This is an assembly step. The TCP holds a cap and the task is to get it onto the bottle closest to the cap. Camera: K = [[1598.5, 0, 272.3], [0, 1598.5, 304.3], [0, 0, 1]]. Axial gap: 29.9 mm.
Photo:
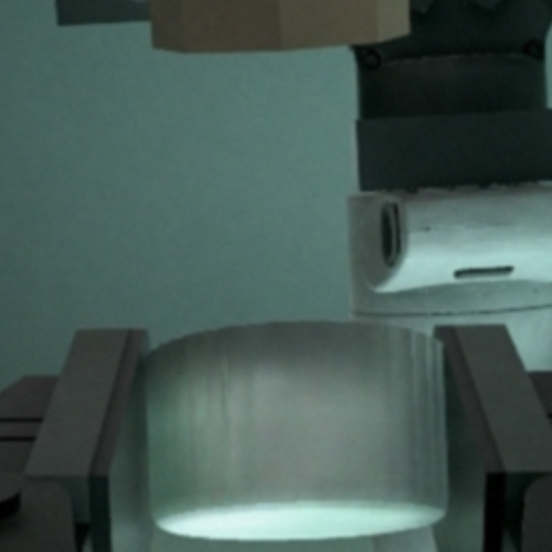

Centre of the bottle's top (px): [281, 41]
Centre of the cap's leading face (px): [294, 354]
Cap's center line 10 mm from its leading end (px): [298, 457]
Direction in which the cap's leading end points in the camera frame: [-0.03, -0.97, 0.25]
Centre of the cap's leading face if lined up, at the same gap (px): [297, 355]
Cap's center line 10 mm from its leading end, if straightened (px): [300, 453]
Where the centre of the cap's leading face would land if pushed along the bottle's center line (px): [278, 41]

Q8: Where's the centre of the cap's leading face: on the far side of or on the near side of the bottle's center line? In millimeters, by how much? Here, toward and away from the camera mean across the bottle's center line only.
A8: Unclear from this view: somewhere between 3.0 mm to the near side and 9.0 mm to the far side. A closer look or another angle would help.

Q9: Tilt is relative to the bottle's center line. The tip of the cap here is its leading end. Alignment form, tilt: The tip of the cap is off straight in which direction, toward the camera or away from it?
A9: The tip is off straight by 28° away from the camera.

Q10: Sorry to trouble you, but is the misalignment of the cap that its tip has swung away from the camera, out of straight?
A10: Yes

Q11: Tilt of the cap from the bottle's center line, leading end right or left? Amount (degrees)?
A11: 1 degree right

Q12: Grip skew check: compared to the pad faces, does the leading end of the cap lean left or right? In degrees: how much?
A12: 1 degree left
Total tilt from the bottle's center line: 28 degrees
